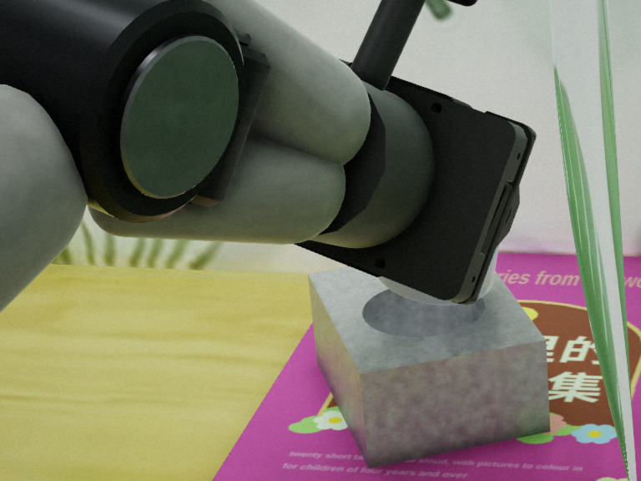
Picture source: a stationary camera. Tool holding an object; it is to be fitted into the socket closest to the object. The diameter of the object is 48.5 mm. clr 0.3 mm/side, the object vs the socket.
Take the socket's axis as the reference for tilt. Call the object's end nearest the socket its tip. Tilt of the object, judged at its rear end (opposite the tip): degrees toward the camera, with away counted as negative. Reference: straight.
5°
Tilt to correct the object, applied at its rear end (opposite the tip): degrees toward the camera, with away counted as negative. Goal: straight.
-5°
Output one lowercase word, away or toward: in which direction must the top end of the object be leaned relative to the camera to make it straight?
away
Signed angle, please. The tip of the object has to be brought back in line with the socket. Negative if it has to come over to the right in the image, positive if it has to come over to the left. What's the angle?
-12°
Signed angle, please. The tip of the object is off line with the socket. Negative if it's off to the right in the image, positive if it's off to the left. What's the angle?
12°
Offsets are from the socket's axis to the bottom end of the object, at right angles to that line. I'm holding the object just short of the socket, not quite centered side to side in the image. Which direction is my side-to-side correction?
Leftward.
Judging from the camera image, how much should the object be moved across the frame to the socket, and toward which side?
4.5 mm toward the left
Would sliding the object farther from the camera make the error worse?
Yes
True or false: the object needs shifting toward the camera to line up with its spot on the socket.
True
